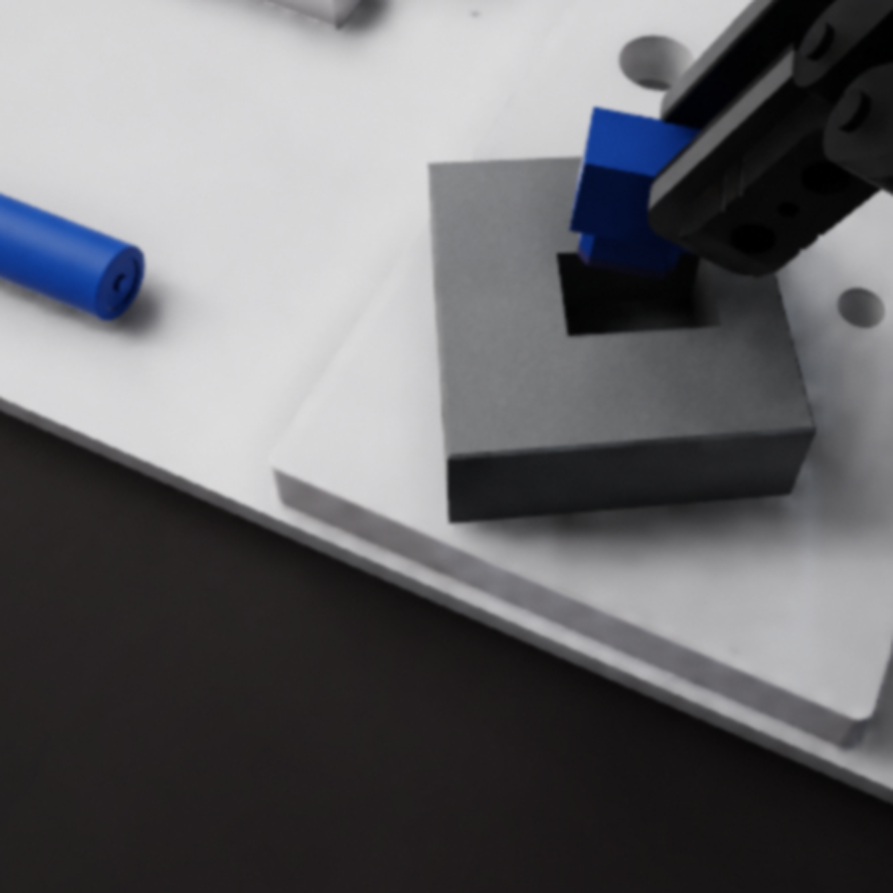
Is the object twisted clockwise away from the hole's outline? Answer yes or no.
Yes
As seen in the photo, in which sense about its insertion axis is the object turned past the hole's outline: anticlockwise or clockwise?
clockwise
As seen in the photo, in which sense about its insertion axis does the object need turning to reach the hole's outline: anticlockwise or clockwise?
anticlockwise
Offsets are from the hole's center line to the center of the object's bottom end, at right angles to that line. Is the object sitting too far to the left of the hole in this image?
Yes
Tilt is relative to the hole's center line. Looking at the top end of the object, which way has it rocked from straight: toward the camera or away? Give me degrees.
Away from the camera, 3°
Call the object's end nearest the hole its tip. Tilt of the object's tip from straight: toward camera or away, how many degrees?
Toward, 3°
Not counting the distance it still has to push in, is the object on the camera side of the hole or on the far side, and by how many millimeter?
On the far side, 4.6 mm.
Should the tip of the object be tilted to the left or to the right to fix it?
The tip should be tilted to the right.
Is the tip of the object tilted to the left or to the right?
The tip is tilted to the left.
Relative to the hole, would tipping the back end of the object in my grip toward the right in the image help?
No
